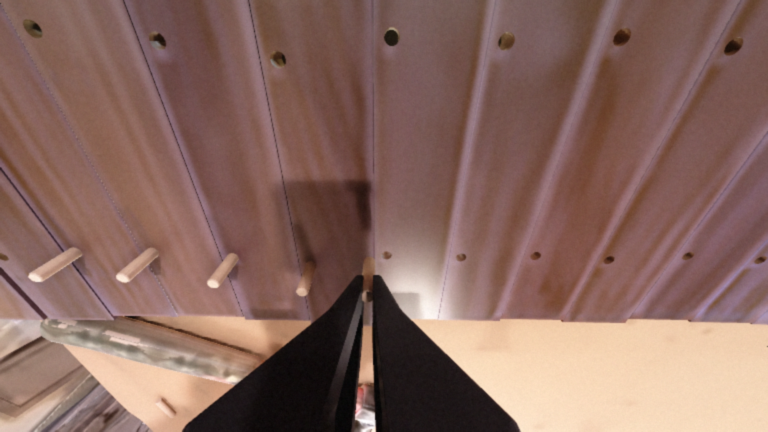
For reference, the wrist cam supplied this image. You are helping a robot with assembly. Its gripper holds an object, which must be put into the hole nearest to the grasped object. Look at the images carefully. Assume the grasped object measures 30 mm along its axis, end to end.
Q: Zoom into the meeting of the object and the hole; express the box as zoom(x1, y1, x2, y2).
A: zoom(330, 230, 430, 330)
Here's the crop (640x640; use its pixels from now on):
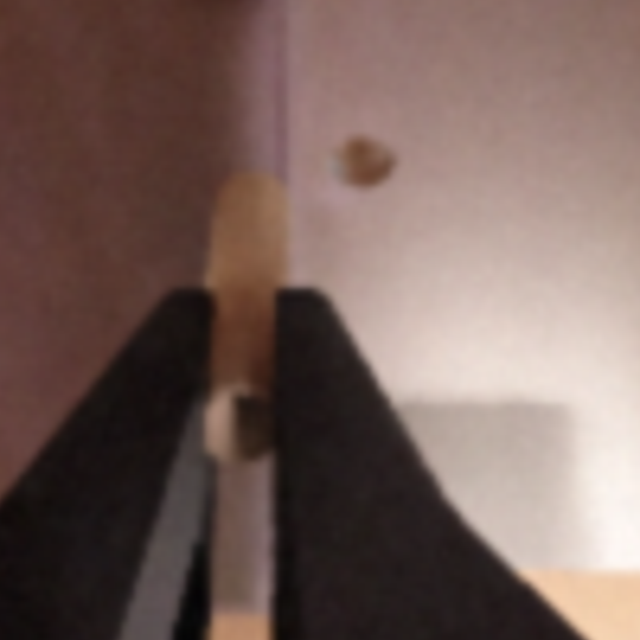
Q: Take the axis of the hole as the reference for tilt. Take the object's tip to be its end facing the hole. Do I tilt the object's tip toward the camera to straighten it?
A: Yes.
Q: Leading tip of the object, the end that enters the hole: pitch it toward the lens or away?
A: Toward the lens
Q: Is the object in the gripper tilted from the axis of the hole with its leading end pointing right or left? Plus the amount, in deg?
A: left, 1°
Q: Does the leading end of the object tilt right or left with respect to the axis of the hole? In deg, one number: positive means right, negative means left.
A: -1
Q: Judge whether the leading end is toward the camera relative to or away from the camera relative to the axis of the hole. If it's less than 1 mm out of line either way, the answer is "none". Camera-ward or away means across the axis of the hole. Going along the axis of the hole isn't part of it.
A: toward
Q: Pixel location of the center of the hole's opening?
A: (361, 162)
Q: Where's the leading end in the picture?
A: (254, 200)
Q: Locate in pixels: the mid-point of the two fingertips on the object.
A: (246, 364)
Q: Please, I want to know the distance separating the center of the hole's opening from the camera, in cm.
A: 14.1 cm
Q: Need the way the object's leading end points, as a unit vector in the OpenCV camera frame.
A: [-0.02, -0.28, 0.96]
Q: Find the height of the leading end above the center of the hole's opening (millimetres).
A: 9.6 mm
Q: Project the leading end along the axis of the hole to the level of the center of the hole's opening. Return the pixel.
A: (259, 121)
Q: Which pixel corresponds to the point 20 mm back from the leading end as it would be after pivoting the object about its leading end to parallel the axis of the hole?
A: (238, 403)
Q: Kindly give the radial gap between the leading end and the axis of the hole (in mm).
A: 9.2 mm
